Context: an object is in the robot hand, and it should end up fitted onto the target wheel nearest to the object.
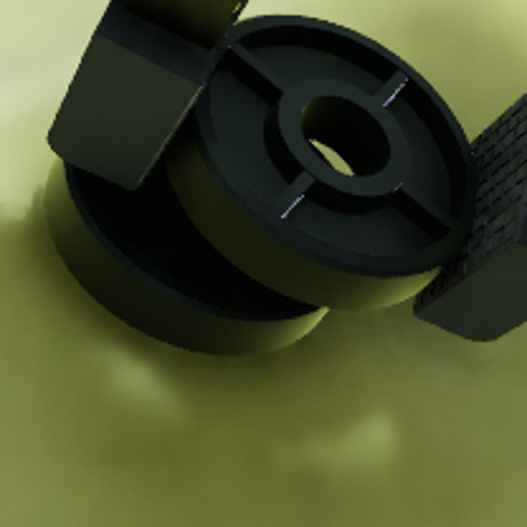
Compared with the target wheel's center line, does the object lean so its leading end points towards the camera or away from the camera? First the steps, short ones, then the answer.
Leading end at x=314, y=177
10 mm back along its center line: x=367, y=107
If it were straight, that would be at x=369, y=99
The difference has a component of 6.5 px towards the camera
At about 7.08 px/mm, that's 6.5 / 7.08 = 0.9 mm
Its rear end leans asin(0.9 / 10) = 5° that way, so its leading end points away from the camera
Final answer: Away
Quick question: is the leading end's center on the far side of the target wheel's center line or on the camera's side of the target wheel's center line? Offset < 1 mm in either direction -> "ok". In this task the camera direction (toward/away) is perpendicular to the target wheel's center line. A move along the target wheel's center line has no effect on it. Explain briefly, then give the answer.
Leading end at x=314, y=177, target wheel at x=225, y=189
Gap along the axis ≈ 5.3 mm
Pushed straight on, it lands at x=288, y=214
Its miss has a component of 12.7 px away from the camera
Scale that way ≈ 7.66 px/mm
Offset = 12.7 / 7.66 = 1.7 mm
Final answer: Far side
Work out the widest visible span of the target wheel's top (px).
322 px
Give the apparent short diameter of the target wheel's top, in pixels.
212 px
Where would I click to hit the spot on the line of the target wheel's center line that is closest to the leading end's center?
x=250, y=150
